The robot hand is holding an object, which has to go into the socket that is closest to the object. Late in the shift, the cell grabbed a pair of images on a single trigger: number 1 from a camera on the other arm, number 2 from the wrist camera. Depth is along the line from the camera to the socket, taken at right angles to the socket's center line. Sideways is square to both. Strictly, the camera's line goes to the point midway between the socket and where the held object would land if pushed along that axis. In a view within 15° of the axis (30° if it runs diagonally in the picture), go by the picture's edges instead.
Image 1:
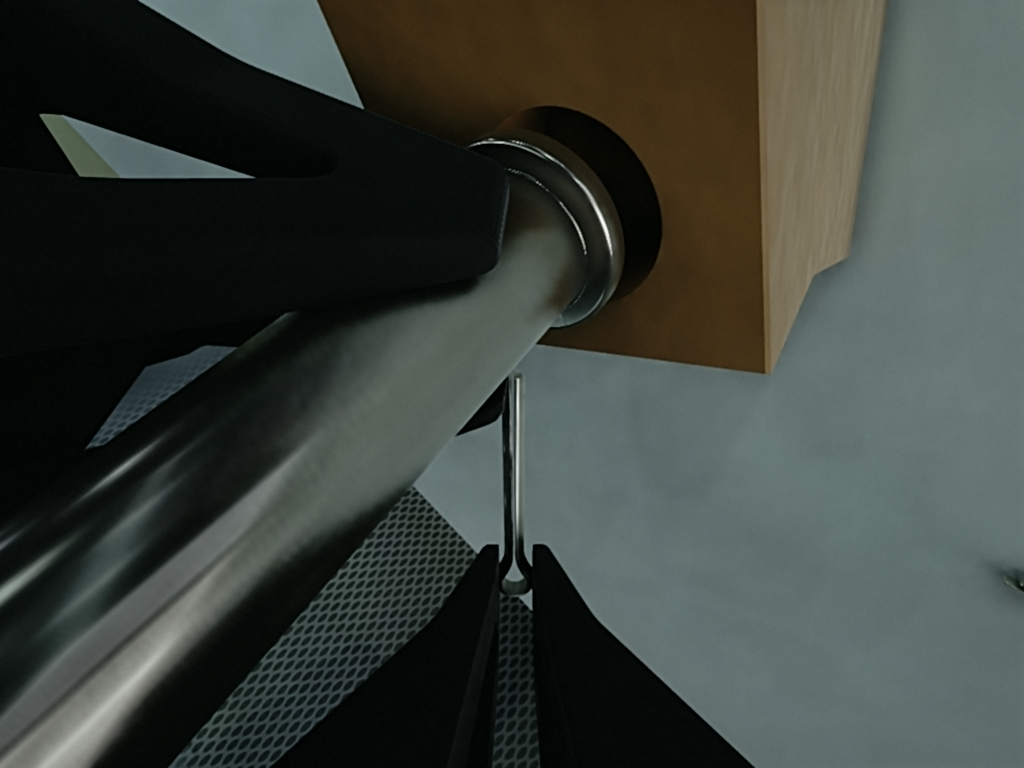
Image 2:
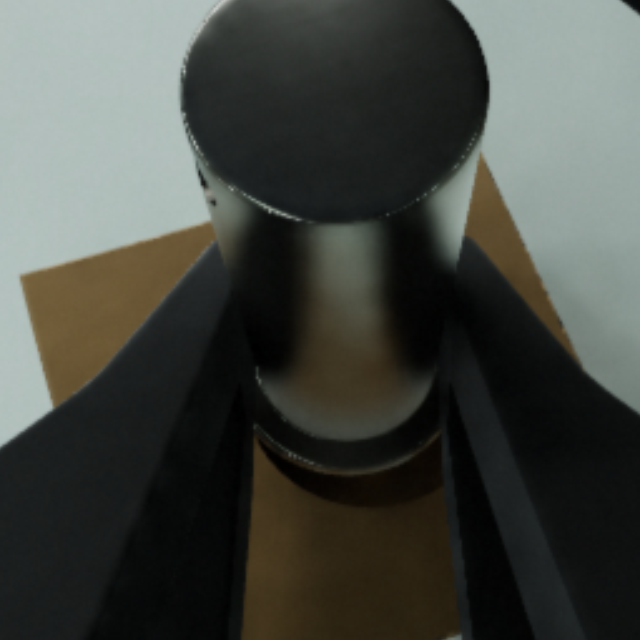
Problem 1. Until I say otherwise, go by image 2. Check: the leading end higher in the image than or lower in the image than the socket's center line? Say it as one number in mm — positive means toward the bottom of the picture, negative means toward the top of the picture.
0
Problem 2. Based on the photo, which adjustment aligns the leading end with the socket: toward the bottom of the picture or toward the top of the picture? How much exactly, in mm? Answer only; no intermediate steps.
0 mm
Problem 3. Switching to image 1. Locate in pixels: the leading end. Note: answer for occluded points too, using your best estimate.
(532, 232)
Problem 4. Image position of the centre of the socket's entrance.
(561, 217)
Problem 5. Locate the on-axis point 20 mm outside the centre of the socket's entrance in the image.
(477, 297)
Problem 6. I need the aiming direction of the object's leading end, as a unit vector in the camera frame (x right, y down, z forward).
[0.54, -0.64, 0.55]
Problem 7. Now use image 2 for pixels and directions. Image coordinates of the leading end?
(346, 364)
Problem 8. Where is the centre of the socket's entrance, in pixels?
(369, 386)
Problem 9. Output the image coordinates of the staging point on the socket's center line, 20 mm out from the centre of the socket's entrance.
(371, 338)
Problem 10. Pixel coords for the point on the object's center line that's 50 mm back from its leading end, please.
(338, 176)
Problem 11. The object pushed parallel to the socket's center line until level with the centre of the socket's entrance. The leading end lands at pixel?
(347, 383)
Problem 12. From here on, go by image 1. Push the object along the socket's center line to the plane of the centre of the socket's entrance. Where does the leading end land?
(565, 201)
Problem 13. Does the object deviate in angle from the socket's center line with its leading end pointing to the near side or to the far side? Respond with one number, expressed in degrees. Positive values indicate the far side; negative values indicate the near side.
0
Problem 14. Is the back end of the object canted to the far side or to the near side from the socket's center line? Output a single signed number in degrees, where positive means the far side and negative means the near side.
0
